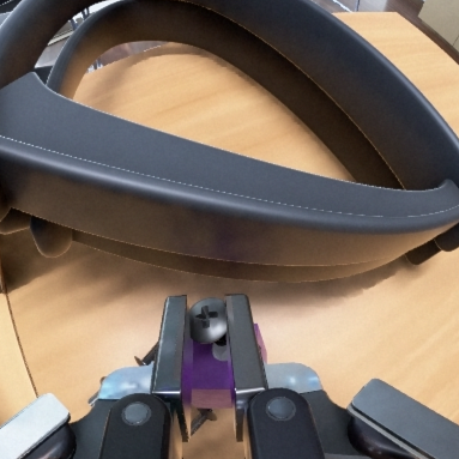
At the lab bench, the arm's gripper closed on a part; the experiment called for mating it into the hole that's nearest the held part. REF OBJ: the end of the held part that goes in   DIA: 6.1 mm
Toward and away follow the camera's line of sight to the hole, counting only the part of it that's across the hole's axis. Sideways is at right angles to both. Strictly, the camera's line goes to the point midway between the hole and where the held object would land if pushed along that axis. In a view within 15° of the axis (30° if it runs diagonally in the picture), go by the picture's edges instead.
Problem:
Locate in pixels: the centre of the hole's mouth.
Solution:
(225, 347)
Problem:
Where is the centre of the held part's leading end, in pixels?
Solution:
(223, 339)
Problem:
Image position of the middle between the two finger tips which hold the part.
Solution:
(208, 320)
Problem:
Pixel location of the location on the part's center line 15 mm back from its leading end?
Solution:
(209, 321)
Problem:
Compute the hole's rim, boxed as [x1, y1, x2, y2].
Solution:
[212, 336, 238, 360]
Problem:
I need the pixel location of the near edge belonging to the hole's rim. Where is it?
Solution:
(231, 358)
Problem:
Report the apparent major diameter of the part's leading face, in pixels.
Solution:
18 px
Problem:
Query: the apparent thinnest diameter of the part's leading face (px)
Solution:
16 px
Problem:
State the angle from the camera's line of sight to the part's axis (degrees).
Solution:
27°
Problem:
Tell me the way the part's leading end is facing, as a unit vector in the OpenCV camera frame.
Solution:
[0.31, 0.58, 0.75]
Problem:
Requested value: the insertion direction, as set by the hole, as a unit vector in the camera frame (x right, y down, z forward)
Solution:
[0.28, 0.68, 0.68]
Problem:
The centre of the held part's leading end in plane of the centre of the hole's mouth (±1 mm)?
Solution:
No
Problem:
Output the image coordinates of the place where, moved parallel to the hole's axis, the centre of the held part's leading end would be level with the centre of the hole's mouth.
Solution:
(235, 360)
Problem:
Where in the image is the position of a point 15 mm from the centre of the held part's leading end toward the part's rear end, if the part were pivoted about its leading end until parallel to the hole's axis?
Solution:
(211, 315)
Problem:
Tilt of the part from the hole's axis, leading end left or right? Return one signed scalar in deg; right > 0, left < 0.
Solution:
5
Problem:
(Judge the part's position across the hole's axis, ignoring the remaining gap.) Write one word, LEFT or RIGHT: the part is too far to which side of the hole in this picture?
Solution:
RIGHT
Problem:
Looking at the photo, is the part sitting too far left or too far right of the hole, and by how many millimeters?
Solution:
Too far right, 1 mm
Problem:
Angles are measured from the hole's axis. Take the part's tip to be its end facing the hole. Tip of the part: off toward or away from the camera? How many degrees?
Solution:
Away, 5°
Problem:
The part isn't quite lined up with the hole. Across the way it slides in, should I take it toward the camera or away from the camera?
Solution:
away
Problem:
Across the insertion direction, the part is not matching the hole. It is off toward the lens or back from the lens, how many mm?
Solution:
Toward the lens, 7 mm.
